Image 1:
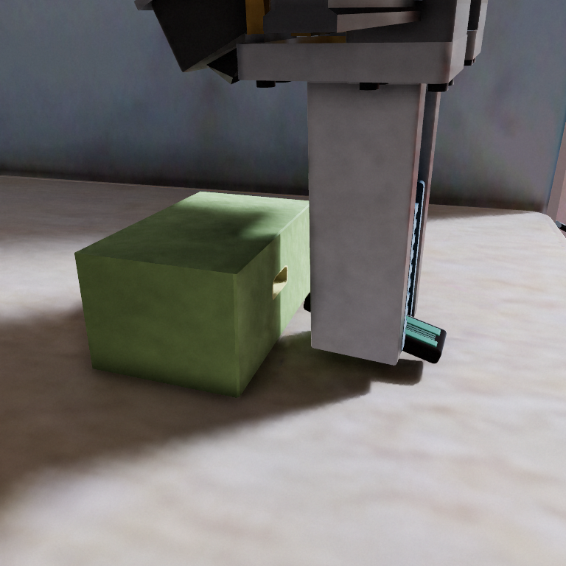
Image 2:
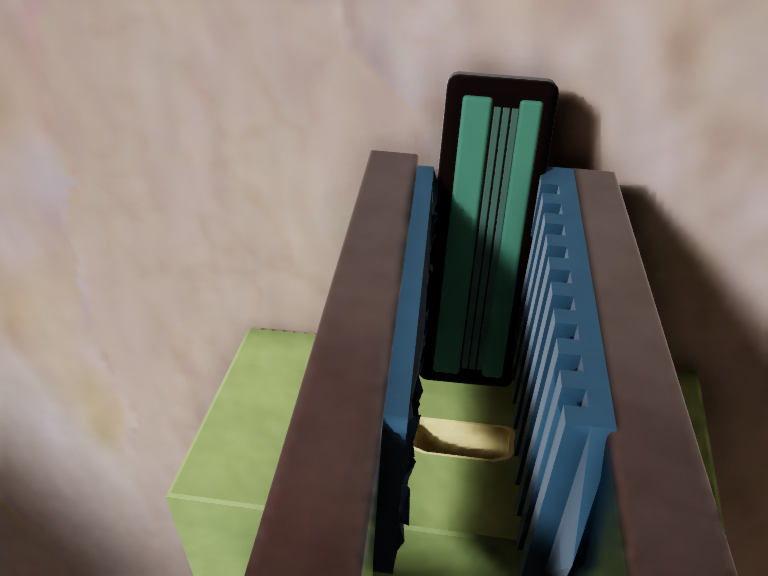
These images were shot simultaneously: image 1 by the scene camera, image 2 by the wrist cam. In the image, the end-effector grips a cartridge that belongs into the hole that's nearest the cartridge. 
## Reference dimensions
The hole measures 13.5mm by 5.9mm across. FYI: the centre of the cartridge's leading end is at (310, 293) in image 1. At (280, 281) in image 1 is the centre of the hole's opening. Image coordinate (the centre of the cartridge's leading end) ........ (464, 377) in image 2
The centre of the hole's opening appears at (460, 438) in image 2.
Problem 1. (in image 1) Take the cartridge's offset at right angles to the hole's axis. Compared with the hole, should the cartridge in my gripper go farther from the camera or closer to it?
It should go closer to the camera.
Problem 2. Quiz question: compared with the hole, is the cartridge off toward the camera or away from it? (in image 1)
Away from it
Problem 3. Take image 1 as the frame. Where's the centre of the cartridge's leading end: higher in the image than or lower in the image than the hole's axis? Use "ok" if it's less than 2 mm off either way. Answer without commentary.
lower
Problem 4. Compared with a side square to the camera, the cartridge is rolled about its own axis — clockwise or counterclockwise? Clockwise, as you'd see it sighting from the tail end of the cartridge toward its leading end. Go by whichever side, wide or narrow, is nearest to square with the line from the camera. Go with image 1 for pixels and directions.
counterclockwise
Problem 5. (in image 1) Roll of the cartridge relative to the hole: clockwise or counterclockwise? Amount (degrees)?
6° counterclockwise
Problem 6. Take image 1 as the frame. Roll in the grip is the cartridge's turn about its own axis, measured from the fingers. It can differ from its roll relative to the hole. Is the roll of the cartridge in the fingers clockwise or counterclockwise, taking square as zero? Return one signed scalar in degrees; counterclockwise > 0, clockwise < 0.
+1
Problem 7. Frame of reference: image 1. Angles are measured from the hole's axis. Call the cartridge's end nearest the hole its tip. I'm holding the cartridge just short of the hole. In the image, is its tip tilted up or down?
Up
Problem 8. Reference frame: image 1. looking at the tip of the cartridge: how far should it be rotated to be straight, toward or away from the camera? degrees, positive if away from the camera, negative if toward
+2°
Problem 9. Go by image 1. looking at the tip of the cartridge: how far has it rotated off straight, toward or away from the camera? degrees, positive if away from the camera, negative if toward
-2°
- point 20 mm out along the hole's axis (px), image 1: (346, 290)
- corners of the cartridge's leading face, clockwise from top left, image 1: (319, 277), (316, 290), (301, 310), (304, 297)
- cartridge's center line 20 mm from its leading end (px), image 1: (374, 319)
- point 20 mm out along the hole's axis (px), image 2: (462, 331)
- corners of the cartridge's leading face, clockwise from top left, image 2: (418, 364), (509, 373), (512, 391), (417, 382)
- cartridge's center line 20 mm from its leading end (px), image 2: (482, 240)
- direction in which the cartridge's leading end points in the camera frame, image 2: [-0.07, 0.90, 0.43]
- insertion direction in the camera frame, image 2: [0.05, 0.79, 0.62]
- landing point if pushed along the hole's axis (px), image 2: (463, 425)
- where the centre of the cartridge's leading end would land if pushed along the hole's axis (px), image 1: (280, 289)
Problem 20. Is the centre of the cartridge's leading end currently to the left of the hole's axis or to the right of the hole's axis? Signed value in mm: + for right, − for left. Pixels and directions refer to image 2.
0
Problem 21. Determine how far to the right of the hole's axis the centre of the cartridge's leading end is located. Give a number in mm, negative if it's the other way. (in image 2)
0
